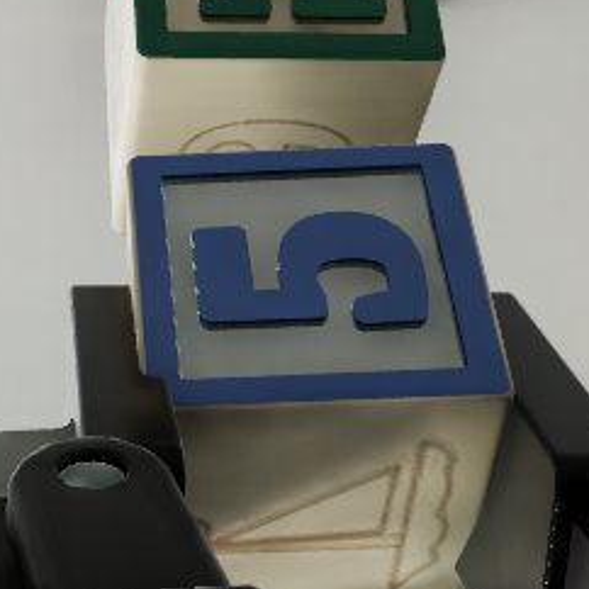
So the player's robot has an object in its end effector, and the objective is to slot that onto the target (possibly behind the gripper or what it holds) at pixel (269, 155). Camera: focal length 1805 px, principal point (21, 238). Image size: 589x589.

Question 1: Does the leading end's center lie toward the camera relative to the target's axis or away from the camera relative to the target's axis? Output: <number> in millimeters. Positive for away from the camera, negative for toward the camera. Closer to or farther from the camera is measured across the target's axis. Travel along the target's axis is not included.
0

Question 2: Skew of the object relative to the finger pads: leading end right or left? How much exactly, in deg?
0°

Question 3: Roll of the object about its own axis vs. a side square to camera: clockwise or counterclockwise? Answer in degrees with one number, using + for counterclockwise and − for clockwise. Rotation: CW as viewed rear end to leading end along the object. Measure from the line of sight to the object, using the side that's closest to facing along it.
-9

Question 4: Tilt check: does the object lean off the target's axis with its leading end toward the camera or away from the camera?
Away

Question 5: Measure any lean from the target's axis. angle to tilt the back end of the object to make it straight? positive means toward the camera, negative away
-9°

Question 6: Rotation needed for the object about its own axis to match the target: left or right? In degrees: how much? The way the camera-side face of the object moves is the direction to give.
4° right

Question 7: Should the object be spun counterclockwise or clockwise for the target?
Clockwise

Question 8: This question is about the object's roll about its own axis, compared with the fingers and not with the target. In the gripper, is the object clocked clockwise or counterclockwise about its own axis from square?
Counterclockwise
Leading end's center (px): (279, 260)
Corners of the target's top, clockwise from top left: (134, 55), (451, 58), (386, 241), (111, 238)
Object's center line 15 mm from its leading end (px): (297, 382)
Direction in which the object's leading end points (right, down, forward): [-0.01, -0.74, 0.68]

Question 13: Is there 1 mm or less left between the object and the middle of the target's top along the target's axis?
No
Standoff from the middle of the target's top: 13 mm
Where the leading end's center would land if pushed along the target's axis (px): (268, 153)
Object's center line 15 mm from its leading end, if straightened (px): (294, 396)
